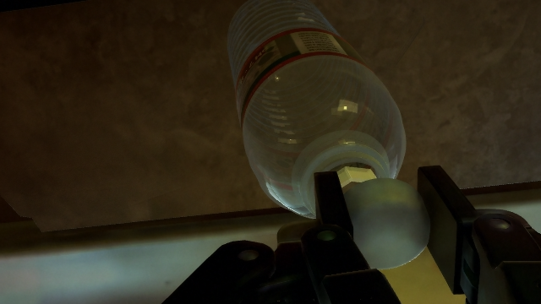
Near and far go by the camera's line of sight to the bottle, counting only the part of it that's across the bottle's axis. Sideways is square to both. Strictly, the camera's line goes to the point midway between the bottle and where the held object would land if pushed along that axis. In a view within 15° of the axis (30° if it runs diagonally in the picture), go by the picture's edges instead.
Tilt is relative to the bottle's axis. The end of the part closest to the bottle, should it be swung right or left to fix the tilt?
It should be swung left.

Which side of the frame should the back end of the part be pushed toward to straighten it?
Right

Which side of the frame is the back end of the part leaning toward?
Left

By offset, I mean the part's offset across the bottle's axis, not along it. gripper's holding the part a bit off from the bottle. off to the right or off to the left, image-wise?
to the right

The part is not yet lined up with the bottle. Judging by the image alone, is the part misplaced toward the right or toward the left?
Toward the right

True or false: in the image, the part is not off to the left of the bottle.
True

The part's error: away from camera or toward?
Toward the camera.
